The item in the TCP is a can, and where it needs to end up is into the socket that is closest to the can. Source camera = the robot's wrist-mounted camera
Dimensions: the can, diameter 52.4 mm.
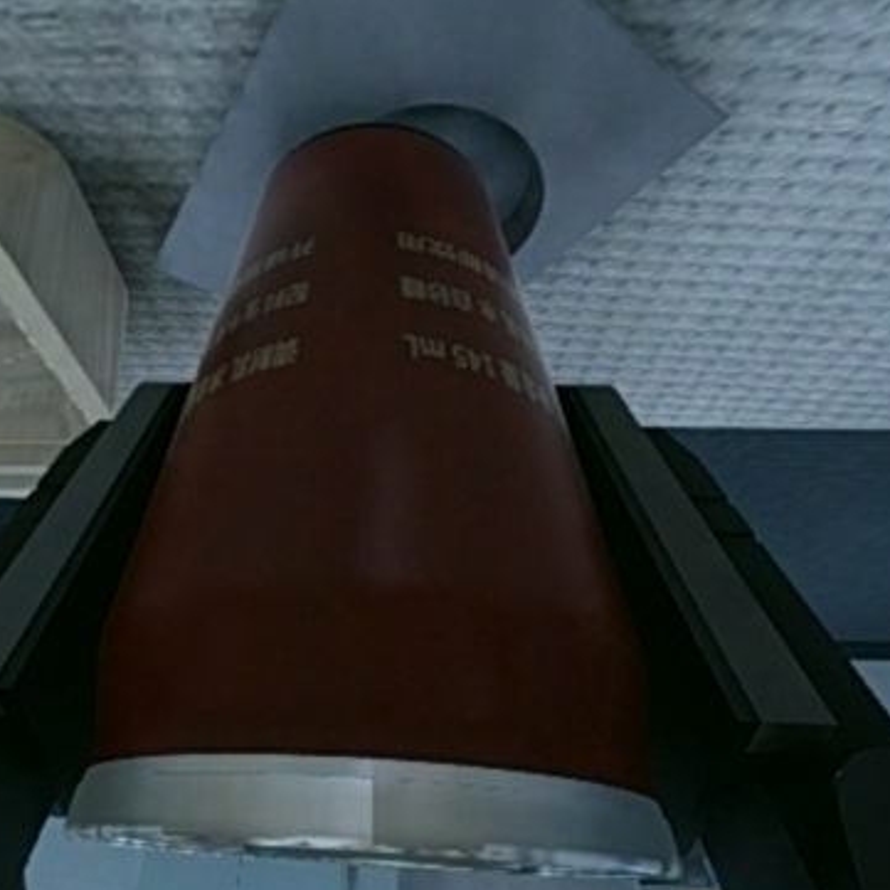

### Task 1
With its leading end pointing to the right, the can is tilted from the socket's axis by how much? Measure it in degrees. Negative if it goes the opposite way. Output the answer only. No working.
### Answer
0.6
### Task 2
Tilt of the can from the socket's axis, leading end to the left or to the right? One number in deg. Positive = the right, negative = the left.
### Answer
0.6
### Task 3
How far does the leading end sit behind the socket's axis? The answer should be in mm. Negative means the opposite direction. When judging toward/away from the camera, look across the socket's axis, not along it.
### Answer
-6.3
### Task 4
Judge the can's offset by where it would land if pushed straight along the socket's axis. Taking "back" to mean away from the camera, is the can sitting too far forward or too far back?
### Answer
too far forward
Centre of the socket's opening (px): (427, 210)
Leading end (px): (374, 228)
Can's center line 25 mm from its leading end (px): (372, 308)
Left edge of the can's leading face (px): (262, 237)
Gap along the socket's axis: 13.7 mm
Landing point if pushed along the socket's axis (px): (373, 194)
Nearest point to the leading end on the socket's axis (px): (433, 245)
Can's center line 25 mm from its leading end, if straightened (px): (374, 311)
